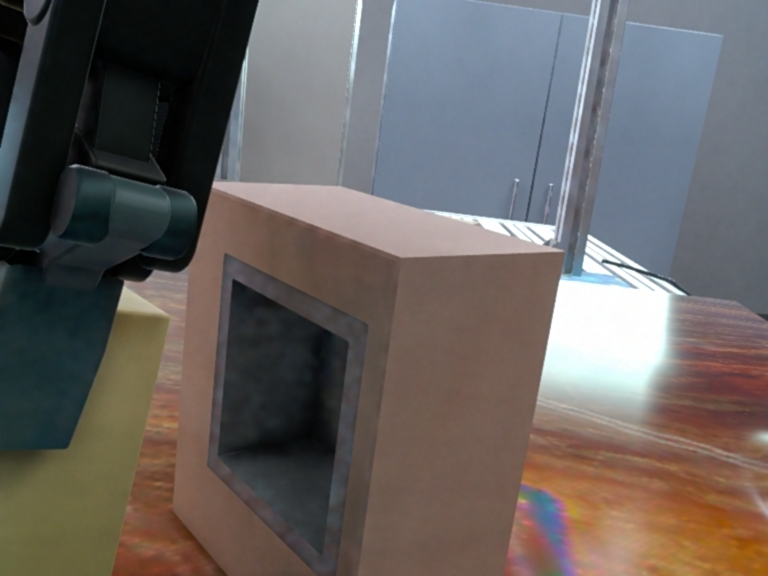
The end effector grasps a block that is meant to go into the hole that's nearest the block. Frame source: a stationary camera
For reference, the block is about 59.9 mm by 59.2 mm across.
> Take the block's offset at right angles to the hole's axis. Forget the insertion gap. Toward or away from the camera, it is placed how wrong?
Too much toward the camera
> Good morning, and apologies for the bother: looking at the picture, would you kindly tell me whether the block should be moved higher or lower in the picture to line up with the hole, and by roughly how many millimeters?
Lower, by 9.2 mm
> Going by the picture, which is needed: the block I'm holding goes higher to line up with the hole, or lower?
lower
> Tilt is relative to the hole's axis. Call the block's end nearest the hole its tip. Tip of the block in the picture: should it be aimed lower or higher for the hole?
higher
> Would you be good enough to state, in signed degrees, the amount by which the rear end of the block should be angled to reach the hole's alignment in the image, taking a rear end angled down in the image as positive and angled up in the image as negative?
+9°
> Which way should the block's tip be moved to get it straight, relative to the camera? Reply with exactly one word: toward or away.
toward
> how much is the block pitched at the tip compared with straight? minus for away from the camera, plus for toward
-5°
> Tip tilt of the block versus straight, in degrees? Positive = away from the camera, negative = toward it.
+5°
